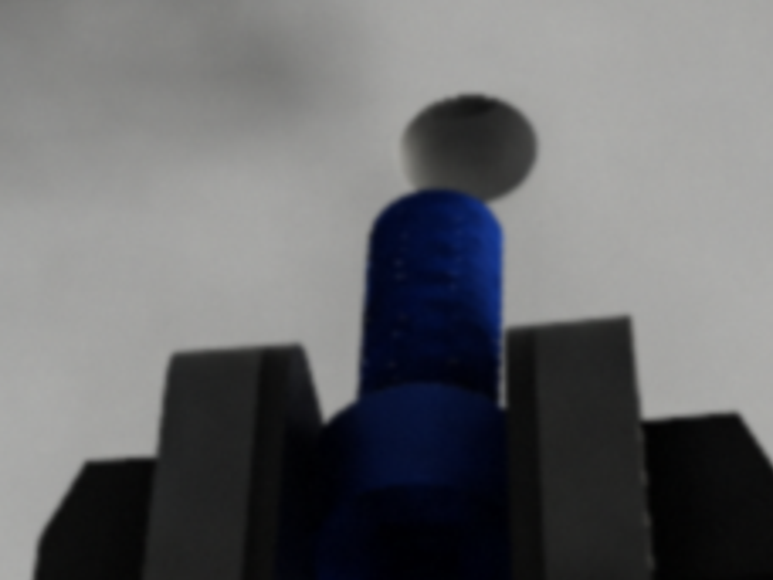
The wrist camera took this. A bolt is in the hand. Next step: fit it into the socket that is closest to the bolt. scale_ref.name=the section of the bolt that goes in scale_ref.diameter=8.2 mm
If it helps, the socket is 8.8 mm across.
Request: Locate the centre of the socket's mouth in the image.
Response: [467, 152]
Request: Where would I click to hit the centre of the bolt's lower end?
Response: [435, 239]
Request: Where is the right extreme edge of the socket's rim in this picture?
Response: [535, 144]
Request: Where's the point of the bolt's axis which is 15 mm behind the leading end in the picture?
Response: [428, 403]
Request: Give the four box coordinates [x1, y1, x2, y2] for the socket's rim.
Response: [398, 97, 534, 205]
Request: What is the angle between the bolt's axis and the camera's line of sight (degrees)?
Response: 39 degrees
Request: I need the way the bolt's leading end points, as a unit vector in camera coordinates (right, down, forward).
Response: [0.06, -0.67, 0.74]
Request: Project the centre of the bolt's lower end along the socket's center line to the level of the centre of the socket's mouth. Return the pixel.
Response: [424, 131]
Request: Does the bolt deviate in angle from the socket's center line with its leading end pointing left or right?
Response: Right
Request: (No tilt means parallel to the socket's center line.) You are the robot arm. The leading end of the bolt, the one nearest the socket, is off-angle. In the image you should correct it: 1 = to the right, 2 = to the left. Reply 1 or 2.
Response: 2
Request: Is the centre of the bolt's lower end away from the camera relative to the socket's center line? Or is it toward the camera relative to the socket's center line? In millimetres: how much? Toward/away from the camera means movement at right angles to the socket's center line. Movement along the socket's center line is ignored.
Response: Toward, 2 mm
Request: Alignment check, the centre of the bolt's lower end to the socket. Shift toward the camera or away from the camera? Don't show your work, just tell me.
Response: Away
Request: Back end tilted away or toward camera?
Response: toward
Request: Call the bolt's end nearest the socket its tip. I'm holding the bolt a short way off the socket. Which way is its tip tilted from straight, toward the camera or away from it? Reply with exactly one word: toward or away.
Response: away
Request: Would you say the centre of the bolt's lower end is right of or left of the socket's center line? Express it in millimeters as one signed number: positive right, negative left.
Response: -3
